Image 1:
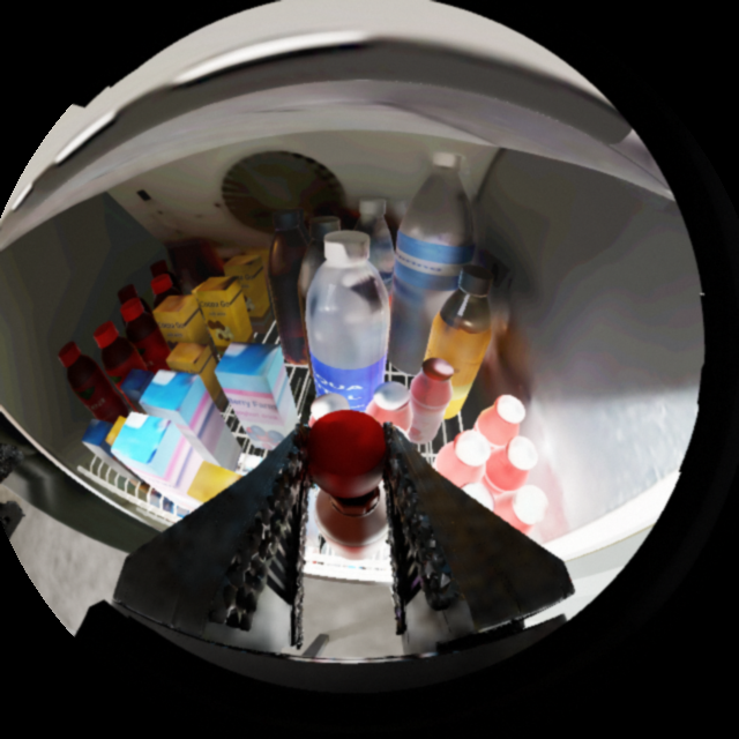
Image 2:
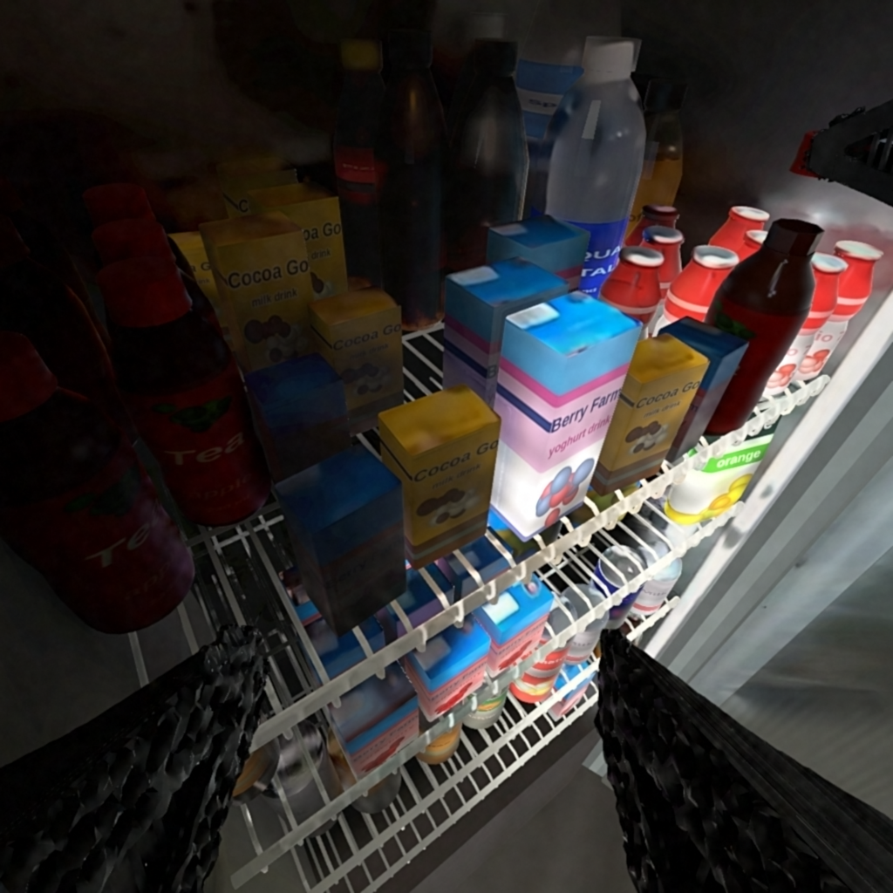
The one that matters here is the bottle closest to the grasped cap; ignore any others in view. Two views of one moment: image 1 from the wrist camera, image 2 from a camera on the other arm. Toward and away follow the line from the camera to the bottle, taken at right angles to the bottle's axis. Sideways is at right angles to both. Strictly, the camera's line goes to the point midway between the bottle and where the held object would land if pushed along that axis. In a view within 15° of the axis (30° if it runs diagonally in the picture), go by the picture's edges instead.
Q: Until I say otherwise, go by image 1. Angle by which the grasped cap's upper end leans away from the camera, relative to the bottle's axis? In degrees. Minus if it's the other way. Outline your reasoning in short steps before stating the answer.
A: If it were straight, the grasped cap would be seen about 26° from end-on
It's seen about 30° from end-on
Its upper end leans 30 - 26 = 4° further from the camera, so its lower end points nearer to the camera
=> 4
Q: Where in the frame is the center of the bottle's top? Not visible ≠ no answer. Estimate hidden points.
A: (353, 484)
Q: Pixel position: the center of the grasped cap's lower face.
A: (347, 461)
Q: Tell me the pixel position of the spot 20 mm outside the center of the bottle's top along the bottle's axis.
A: (353, 467)
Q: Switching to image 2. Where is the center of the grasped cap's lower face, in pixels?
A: (823, 172)
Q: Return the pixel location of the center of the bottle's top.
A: (798, 226)
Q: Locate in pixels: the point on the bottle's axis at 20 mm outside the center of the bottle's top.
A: (818, 185)
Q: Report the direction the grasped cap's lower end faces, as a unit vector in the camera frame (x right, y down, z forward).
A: [0.01, 0.77, 0.64]
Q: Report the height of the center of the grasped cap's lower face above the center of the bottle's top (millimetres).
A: 26.1 mm
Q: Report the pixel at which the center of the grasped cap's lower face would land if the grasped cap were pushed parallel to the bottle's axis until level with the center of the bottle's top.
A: (796, 227)
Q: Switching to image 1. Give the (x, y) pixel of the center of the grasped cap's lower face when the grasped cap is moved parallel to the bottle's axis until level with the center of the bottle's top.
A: (349, 485)
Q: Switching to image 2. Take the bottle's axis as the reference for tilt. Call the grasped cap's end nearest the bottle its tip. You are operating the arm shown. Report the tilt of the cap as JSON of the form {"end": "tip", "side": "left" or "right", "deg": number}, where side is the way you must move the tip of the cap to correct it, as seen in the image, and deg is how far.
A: {"end": "tip", "side": "left", "deg": 3}
